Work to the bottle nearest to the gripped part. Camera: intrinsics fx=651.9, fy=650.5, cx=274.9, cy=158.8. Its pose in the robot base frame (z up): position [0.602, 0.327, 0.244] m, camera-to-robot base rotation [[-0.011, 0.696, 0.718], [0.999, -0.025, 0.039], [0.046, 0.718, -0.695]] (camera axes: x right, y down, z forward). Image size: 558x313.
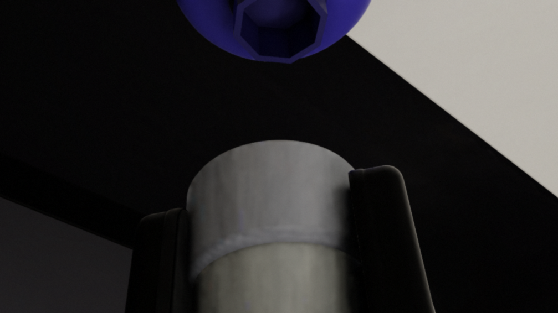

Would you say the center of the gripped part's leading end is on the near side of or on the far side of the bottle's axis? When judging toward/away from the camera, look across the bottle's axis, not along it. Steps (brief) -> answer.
Leading end at (275, 197), bottle at (279, 25)
Gap along the axis ≈ 51.6 mm
Pushed straight on, it lands at (263, 0)
Its miss has a component of 26.4 px to the near side
Scale that way ≈ 4.24 px/mm
Offset = 26.4 / 4.24 = 6.2 mm
Answer: near side
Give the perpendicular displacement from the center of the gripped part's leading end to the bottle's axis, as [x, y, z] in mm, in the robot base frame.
[6.0, 3.3, 0.0]
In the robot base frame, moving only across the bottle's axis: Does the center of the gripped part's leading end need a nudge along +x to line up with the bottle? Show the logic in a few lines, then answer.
Move right ≈ 2.9 mm, along [-0.07, 1.00, 0.00]
Move to the far side ≈ 6.2 mm, along [1.00, 0.07, 0.00]
x: 2.9 × -0.07 + 6.2 × 1.0 = 6.0 mm
Answer: yes
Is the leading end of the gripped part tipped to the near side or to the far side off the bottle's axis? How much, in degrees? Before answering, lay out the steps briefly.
If it were straight, the gripped part would be seen about 49° from end-on
It's seen about 52° from end-on
Its tail end leans 52 - 49 = 3° to the far side, so its leading end points to the near side
Answer: 3 degrees to the near side
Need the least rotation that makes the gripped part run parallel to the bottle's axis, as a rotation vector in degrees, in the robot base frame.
[0, -3, 0]
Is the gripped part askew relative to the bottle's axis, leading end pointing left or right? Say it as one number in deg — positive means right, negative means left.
0
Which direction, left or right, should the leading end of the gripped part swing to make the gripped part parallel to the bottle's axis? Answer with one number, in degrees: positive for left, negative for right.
0
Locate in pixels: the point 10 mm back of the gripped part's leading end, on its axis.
(279, 257)
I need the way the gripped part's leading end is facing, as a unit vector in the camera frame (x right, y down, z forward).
[-0.05, -0.75, 0.66]
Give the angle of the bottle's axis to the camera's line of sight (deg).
34
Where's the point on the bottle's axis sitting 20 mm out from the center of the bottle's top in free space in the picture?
(285, 88)
